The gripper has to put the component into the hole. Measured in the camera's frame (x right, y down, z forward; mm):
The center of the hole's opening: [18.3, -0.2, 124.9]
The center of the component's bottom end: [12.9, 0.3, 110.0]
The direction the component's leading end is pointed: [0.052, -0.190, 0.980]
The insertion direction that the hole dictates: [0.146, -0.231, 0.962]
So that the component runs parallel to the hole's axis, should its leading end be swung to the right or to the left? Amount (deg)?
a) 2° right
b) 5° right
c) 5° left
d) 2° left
b
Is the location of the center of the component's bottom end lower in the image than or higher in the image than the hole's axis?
Higher
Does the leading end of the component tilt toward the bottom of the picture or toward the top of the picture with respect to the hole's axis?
Down
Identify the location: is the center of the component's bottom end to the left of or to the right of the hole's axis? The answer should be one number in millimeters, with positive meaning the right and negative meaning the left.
-3
